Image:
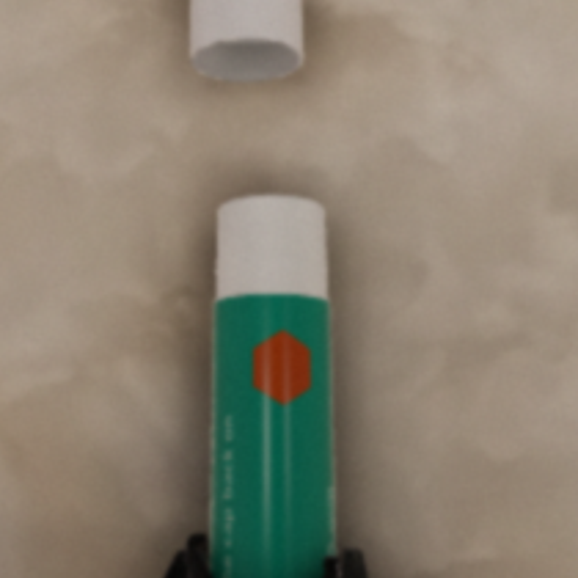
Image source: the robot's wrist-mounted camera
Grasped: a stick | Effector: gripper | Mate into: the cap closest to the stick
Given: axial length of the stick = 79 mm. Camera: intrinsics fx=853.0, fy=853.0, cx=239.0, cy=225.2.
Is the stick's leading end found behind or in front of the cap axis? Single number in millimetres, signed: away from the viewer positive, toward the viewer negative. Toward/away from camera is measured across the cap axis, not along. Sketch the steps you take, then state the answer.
Leading end at [271, 210], cap at [246, 61]
Gap along the axis ≈ 25.8 mm
Pushed straight in, it lands at [268, 64]
Its miss has a component of 3.9 px away from the viewer
Scale that way ≈ 2.23 px/mm
Offset = 3.9 / 2.23 = 1.7 mm
=> 1.7
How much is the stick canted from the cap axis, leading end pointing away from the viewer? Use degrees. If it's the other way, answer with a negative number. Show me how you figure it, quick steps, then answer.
If it were straight, the stick would be seen about 78° from end-on
It's seen about 73° from end-on
Its back end leans 78 - 73 = 5° toward the viewer, so its leading end points away from the viewer
=> 5
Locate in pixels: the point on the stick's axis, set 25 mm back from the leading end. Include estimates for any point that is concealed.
[272, 360]
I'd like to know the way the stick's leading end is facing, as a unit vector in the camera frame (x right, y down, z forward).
[0.01, -0.96, 0.27]
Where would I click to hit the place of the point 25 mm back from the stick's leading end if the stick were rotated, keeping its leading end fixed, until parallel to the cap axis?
[274, 361]
